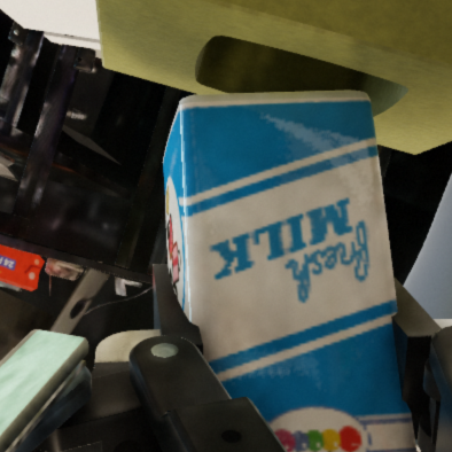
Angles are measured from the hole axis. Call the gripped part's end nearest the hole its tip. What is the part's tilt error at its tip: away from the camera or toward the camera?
The tip is off by 8° away from the camera.

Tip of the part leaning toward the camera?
No

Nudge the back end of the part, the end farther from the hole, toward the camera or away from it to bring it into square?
Away from it

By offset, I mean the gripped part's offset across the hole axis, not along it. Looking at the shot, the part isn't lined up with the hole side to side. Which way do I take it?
Right

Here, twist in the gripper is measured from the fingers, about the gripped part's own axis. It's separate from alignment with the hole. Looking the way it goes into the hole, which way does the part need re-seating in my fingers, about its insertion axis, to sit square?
Counterclockwise

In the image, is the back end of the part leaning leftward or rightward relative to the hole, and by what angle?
Rightward, 19°
